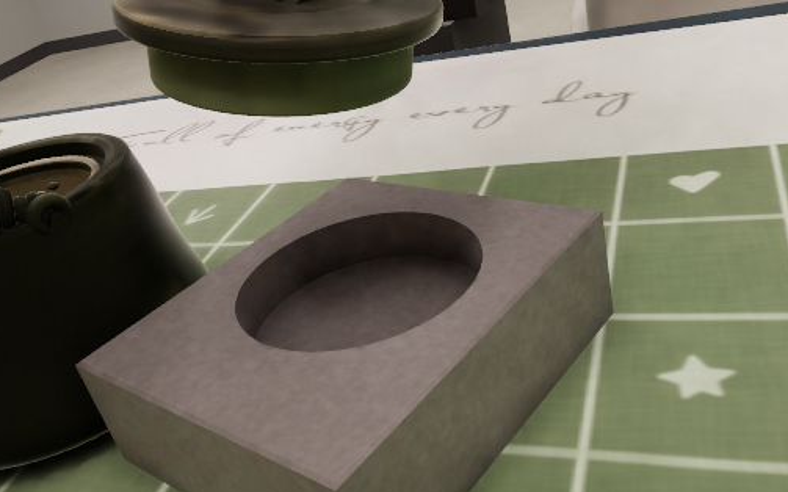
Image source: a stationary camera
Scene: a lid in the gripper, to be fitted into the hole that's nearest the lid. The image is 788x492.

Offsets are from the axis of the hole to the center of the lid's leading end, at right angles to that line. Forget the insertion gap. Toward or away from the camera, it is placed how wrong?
Too much toward the camera

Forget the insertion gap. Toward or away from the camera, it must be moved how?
Away from the camera

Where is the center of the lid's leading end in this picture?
(283, 71)

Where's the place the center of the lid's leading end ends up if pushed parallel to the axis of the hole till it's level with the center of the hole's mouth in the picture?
(353, 305)

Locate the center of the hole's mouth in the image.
(357, 273)

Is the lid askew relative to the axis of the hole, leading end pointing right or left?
Left

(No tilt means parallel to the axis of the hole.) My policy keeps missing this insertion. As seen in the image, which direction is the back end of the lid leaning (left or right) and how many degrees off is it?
Right, 14 degrees

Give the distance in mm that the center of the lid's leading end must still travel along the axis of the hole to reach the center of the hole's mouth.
54.5 mm

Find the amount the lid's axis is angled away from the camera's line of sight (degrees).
72

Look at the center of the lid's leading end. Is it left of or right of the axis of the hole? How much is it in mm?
2.9 mm left

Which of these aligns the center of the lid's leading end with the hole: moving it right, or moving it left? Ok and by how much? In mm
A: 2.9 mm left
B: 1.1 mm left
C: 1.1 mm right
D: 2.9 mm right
D

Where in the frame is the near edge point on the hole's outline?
(378, 341)

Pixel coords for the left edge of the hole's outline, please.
(234, 309)

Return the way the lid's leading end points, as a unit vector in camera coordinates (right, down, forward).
[-0.03, 0.86, 0.51]

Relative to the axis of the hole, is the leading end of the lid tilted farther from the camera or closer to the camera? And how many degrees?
4° farther

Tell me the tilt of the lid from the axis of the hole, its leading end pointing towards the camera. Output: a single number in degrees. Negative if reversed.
-4

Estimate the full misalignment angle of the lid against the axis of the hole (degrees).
15
